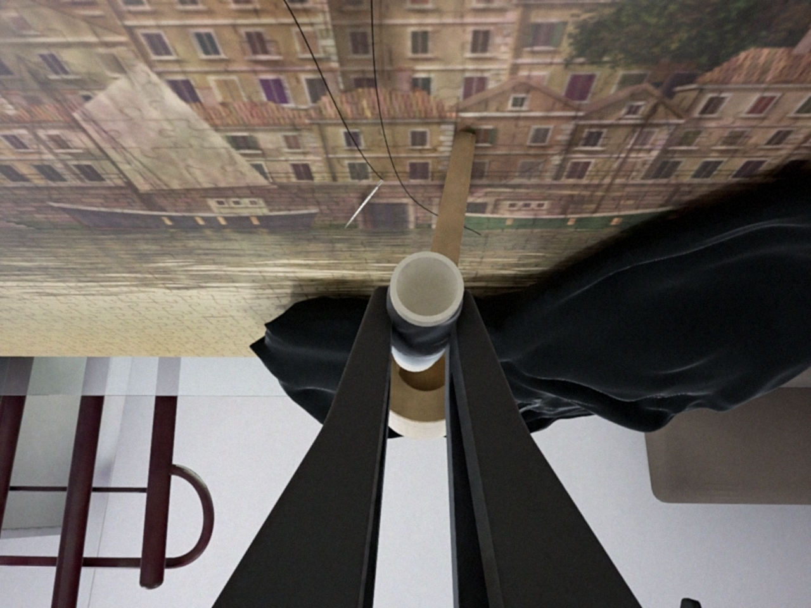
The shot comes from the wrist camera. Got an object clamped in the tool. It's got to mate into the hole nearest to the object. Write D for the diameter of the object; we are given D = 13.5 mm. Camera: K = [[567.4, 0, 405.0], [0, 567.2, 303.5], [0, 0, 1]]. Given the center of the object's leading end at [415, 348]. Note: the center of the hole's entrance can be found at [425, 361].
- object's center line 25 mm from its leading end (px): [419, 325]
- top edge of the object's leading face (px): [415, 325]
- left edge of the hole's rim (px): [395, 361]
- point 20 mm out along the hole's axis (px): [427, 340]
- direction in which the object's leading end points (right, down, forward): [-0.02, 0.26, 0.97]
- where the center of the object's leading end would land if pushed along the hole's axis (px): [415, 357]
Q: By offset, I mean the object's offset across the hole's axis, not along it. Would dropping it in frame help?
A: Yes
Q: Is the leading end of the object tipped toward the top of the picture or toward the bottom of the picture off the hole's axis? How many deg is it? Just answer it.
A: 5° up
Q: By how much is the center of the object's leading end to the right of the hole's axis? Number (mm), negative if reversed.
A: -3
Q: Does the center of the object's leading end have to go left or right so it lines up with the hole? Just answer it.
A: right
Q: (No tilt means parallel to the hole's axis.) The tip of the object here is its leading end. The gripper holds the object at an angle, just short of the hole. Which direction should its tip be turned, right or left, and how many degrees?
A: Right, 2 degrees
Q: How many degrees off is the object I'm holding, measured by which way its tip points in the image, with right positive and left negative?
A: -2°
